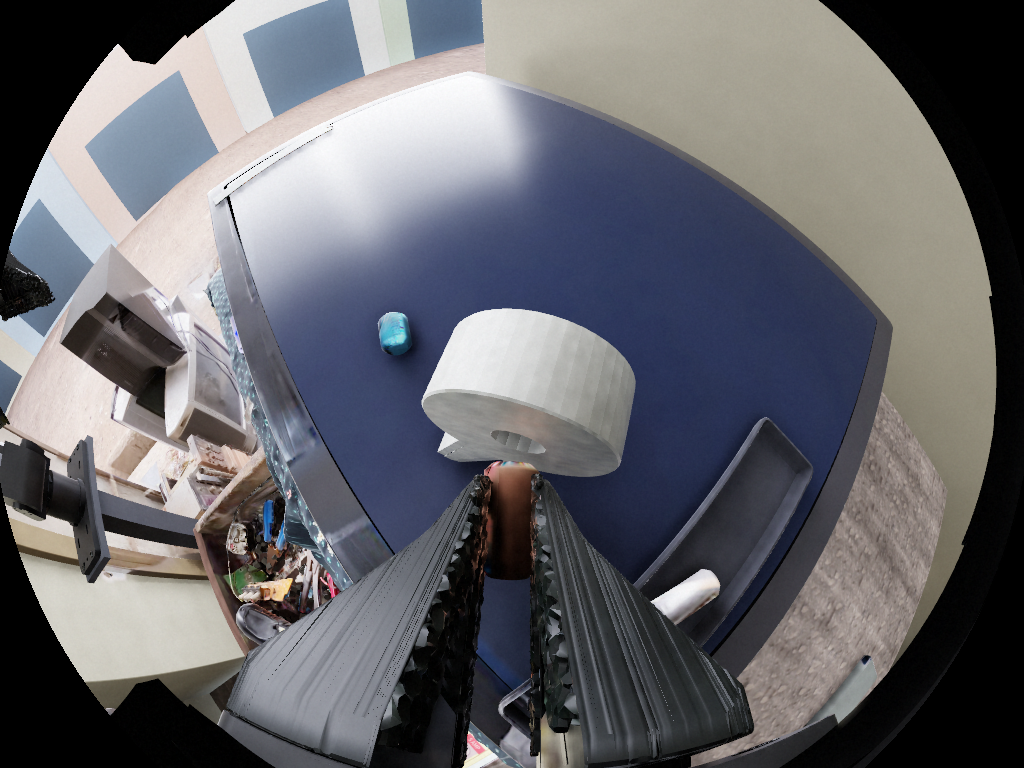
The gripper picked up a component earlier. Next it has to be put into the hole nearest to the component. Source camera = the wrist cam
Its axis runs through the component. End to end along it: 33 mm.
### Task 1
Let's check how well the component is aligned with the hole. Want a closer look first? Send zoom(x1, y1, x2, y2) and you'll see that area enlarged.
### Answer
zoom(370, 390, 590, 610)
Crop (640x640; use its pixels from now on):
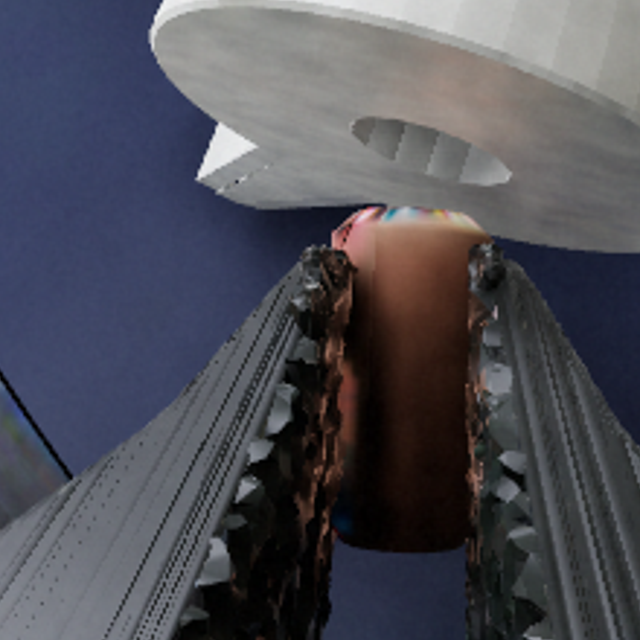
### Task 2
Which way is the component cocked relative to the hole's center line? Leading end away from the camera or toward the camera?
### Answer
Toward
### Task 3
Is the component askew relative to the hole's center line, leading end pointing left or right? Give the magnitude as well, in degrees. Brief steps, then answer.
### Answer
Leading end at (414, 216)
30 mm back along its center line: (400, 515)
If it were straight, that would be at (317, 501)
The difference has a component of 83.8 px right
At about 10.47 px/mm, that's 83.8 / 10.47 = 8.0 mm
Its rear end leans asin(8.0 / 30) = 15° that way, so its leading end points left
=> Left, 15 degrees
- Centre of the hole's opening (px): (429, 152)
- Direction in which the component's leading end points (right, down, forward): [0.04, -0.93, 0.37]
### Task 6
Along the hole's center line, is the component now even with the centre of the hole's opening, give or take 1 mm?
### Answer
No
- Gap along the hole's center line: 7.2 mm
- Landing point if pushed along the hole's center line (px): (435, 150)
